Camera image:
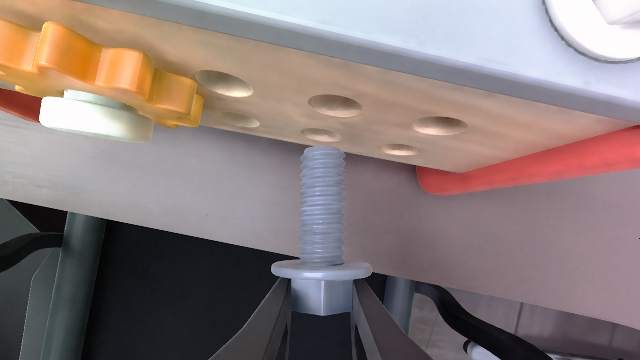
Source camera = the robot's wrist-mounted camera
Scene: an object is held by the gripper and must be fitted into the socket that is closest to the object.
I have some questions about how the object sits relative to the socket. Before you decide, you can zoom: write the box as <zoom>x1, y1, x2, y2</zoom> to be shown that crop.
<zoom>140, 0, 440, 300</zoom>
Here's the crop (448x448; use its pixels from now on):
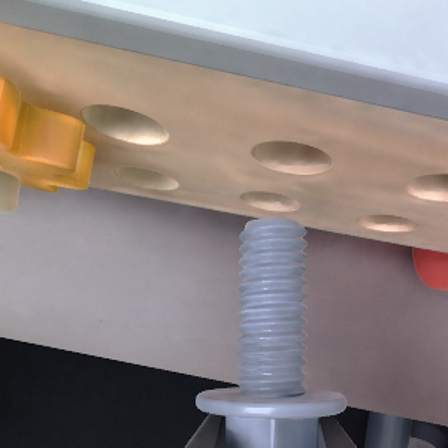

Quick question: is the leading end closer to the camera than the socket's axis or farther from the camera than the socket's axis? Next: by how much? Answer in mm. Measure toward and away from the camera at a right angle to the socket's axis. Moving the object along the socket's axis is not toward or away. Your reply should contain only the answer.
farther, 11.9 mm

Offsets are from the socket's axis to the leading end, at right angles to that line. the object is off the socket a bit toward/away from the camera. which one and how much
away, 11.9 mm

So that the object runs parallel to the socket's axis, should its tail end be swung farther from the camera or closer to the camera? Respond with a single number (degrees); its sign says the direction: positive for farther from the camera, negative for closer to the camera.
0

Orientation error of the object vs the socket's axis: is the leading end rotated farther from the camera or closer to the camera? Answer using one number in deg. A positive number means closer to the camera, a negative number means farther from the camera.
0

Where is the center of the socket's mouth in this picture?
(291, 158)

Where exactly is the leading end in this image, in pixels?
(275, 224)

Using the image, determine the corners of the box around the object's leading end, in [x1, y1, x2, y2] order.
[244, 216, 305, 231]

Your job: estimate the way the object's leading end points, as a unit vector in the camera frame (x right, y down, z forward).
[0.01, -0.99, 0.16]

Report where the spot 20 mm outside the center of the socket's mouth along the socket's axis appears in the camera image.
(277, 249)

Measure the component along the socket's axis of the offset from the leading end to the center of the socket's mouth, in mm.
11.9 mm

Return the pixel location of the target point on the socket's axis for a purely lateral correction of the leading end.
(283, 211)

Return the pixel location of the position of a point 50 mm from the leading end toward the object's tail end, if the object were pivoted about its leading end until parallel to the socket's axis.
(240, 445)

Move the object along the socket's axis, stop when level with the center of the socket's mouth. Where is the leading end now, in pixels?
(282, 176)
